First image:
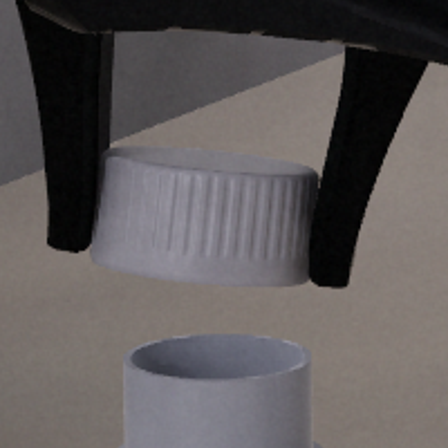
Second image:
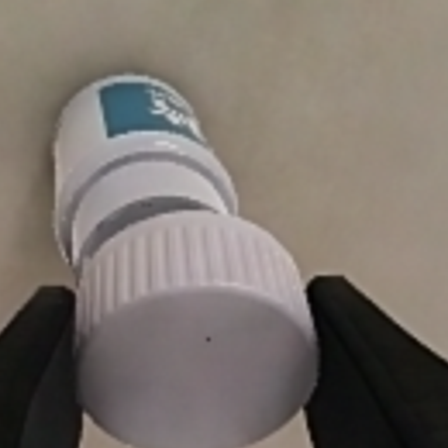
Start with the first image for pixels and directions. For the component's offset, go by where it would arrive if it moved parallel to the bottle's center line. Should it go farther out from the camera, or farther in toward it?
Farther out from the camera, 2.9 mm.
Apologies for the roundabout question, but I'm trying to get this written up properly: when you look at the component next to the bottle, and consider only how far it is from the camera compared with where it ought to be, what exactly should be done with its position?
Move it farther from the camera
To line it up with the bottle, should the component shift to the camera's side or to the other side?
the other side
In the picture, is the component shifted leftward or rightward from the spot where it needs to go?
It's shifted leftward.
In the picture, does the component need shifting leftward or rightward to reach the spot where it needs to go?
It needs shifting rightward.
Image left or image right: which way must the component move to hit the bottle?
Image right
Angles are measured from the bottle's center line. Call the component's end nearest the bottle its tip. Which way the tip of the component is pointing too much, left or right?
It points too much to the left.
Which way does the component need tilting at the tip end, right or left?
Right
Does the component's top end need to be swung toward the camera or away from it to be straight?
The top end needs to be swung toward the camera.
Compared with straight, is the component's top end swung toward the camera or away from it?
The top end is swung away from the camera.
